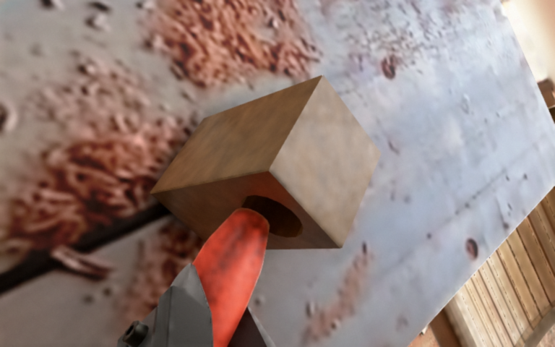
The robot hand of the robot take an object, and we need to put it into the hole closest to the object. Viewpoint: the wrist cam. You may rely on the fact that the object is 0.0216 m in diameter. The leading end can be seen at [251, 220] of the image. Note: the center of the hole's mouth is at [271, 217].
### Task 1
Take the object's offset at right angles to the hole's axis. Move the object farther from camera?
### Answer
No
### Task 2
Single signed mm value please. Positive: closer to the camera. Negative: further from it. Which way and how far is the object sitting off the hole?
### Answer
-1.7
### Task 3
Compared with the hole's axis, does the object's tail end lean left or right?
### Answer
Right
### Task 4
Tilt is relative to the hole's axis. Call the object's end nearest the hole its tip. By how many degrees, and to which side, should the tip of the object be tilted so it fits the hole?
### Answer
2.1° to the right
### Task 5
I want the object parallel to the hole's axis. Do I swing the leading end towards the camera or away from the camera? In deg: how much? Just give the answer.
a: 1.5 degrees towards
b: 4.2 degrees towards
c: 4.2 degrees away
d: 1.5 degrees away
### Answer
b
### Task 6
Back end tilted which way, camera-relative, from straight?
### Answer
Toward the camera.
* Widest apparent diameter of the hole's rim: 68 px
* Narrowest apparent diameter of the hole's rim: 31 px
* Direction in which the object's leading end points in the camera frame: [0.36, -0.72, 0.59]
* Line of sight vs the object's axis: 60.5 degrees
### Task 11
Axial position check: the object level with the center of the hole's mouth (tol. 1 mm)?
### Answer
No
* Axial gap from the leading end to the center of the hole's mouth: 4.1 mm
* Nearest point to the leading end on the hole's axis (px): [266, 226]
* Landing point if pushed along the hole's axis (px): [256, 211]
